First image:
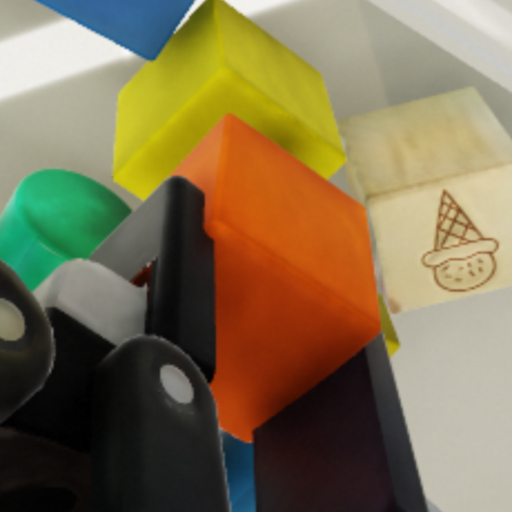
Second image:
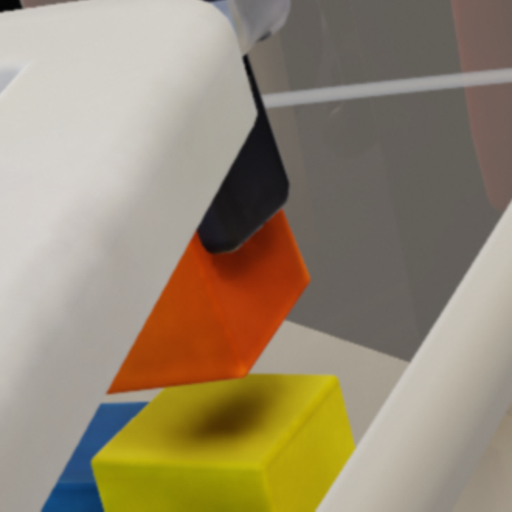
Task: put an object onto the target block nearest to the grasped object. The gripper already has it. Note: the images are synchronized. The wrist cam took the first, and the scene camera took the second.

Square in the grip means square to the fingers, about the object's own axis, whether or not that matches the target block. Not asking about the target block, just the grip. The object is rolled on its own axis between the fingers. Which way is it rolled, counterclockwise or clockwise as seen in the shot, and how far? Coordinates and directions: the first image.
Counterclockwise, 5°

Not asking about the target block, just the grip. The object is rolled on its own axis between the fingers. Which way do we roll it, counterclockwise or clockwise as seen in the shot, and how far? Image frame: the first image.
Clockwise, 5°

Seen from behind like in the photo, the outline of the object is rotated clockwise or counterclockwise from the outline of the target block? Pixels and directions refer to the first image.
counterclockwise

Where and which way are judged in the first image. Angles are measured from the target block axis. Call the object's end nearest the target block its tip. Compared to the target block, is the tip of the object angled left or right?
Right.
